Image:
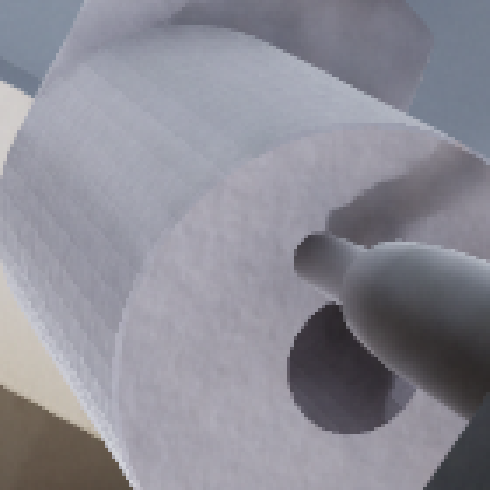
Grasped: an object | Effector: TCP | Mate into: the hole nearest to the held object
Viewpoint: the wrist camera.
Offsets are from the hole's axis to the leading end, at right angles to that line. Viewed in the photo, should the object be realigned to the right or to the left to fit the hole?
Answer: Right

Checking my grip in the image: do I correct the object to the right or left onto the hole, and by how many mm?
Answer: Right, 3.7 mm

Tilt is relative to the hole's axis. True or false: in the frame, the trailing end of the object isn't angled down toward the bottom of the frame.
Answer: True

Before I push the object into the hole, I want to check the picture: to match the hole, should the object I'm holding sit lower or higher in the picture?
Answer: lower
